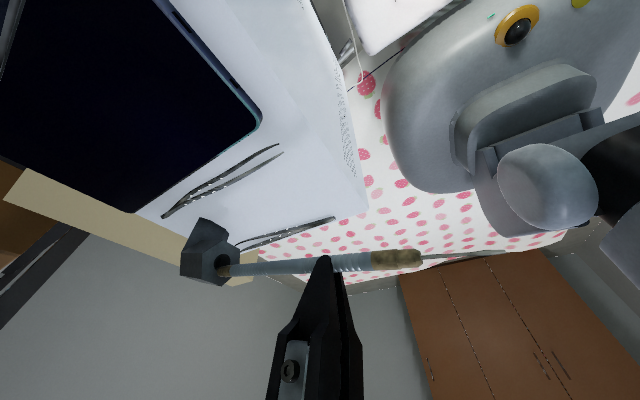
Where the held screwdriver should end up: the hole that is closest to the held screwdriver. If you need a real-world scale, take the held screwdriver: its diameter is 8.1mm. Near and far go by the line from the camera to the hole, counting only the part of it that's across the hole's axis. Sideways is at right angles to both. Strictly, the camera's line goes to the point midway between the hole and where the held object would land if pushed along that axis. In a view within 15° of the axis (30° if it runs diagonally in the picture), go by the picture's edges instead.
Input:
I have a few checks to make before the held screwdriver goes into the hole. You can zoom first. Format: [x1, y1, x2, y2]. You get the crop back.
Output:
[170, 220, 270, 320]
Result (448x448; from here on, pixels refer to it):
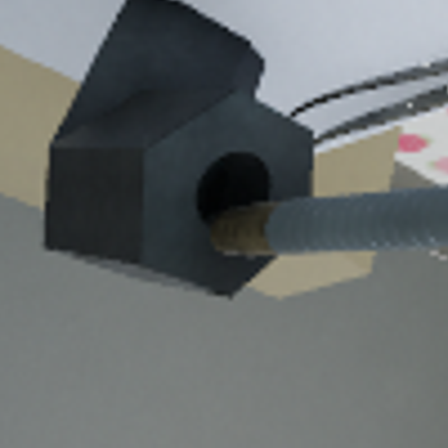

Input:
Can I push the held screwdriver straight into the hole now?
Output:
Not yet. Swing the held screwdriver's rear end 5.7° toward the bottom of the picture, pivoting on its leading end. Shift the held screwdriver 6.5 mm toward the top of the picture. Then guide it straight in.

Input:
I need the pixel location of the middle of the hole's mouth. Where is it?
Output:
(234, 191)

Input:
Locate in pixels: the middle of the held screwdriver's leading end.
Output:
(227, 231)

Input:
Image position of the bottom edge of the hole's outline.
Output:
(223, 232)

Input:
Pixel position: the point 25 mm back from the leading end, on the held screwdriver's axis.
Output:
(316, 225)

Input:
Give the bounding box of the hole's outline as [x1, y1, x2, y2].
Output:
[196, 151, 270, 232]

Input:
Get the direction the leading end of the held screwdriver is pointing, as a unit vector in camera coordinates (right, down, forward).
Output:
[-0.82, 0.23, 0.53]

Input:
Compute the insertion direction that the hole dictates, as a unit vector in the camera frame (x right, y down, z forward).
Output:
[-0.82, 0.14, 0.55]

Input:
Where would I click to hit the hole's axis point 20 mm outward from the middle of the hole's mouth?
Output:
(302, 196)

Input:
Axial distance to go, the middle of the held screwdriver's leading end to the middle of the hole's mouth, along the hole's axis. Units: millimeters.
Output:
1.4 mm

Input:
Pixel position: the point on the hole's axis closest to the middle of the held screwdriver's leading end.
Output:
(239, 191)

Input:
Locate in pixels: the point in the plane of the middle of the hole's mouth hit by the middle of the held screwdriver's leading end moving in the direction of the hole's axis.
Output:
(223, 230)

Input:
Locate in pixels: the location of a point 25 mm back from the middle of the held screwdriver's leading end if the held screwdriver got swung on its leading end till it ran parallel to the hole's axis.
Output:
(315, 242)
